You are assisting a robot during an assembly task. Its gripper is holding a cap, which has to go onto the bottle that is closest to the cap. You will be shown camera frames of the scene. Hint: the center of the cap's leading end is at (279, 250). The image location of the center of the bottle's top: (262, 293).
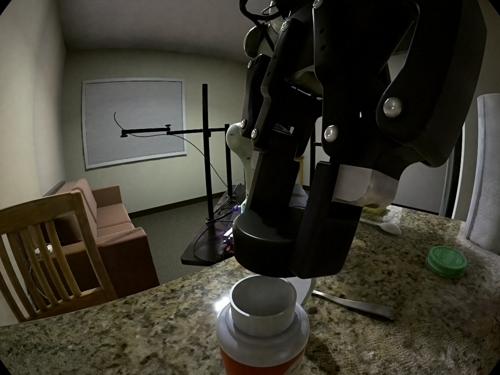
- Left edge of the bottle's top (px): (229, 292)
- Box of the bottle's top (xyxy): [229, 274, 296, 318]
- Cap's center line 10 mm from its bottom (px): (280, 229)
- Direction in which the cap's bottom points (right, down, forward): [0.01, 0.97, 0.23]
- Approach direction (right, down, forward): [0.03, 0.97, 0.24]
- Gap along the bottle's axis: 22 mm
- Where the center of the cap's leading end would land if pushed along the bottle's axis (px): (278, 287)
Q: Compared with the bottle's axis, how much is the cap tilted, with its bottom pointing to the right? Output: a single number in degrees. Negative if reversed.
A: -1
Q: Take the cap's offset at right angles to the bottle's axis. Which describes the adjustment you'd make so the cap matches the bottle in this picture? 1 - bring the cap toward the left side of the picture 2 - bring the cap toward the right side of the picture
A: 1
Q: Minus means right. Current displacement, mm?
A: -7 mm
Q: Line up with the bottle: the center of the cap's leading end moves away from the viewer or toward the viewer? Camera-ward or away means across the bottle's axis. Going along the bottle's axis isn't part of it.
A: Toward
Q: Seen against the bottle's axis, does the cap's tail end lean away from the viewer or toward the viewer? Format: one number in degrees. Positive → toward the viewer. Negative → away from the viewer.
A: -1
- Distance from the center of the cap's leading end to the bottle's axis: 8 mm
